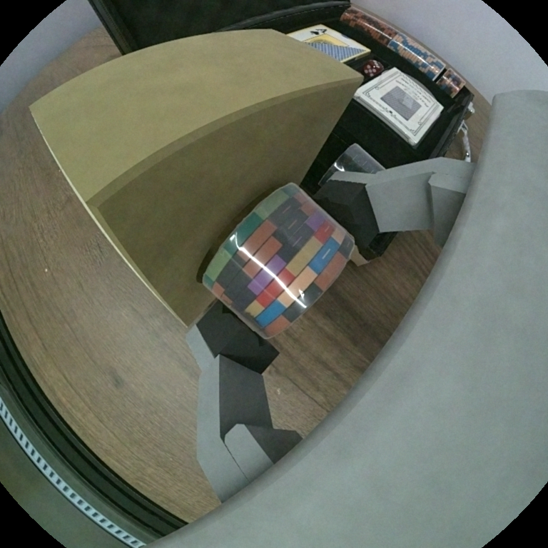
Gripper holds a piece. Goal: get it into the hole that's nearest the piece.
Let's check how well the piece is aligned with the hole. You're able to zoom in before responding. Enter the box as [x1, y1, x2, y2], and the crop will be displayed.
[130, 90, 370, 330]
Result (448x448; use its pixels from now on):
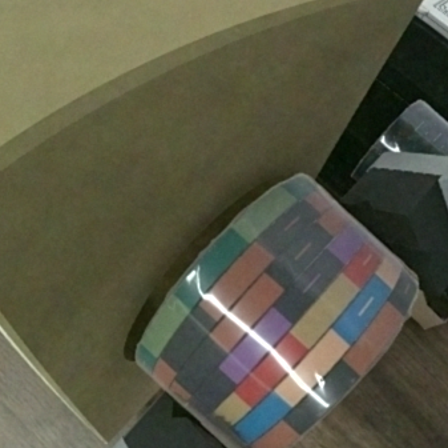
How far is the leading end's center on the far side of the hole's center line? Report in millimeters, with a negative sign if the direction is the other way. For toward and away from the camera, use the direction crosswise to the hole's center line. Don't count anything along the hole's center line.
-4.7
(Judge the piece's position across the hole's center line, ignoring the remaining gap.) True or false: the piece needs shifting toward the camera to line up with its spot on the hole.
False
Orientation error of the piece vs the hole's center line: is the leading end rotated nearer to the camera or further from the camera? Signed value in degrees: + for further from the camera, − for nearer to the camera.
-2.3
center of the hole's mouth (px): (212, 271)
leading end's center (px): (219, 268)
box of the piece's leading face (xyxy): [130, 169, 303, 360]
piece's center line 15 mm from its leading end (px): (287, 329)
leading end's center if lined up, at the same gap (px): (218, 277)
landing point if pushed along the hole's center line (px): (212, 261)
